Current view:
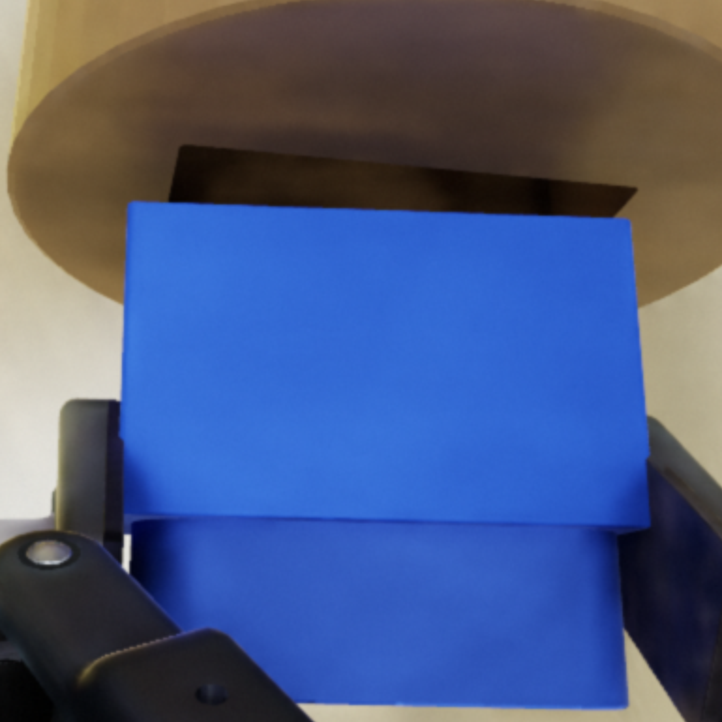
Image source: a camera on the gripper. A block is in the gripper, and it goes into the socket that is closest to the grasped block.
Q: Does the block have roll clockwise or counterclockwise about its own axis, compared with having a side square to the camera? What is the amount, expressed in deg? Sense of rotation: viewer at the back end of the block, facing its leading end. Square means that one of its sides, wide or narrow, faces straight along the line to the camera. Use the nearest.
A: 10° clockwise
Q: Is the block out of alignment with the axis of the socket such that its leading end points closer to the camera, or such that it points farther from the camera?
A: closer
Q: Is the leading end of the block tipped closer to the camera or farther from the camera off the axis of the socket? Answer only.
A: closer
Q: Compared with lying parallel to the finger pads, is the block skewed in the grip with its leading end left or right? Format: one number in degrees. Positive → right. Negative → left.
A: 0
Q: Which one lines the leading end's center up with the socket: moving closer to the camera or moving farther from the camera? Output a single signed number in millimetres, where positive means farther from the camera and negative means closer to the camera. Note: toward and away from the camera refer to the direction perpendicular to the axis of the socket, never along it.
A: 11.9
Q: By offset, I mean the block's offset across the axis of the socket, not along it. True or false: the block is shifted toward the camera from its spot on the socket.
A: True
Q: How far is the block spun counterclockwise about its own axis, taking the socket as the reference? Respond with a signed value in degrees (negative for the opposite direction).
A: 3
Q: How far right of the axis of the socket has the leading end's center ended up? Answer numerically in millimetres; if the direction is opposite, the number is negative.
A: -3.5
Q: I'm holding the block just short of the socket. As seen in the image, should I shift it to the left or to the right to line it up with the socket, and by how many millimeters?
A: To the right, 3.5 mm
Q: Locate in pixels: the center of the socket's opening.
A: (384, 218)
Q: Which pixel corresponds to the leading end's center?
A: (359, 246)
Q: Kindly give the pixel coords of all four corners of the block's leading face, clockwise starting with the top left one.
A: (127, 200), (633, 218), (553, 284), (126, 270)
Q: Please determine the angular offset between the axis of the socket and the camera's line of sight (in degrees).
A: 63
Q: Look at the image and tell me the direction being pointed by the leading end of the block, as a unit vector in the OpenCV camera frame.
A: [0.02, -0.96, 0.29]
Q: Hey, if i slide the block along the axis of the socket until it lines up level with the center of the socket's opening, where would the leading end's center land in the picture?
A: (359, 180)
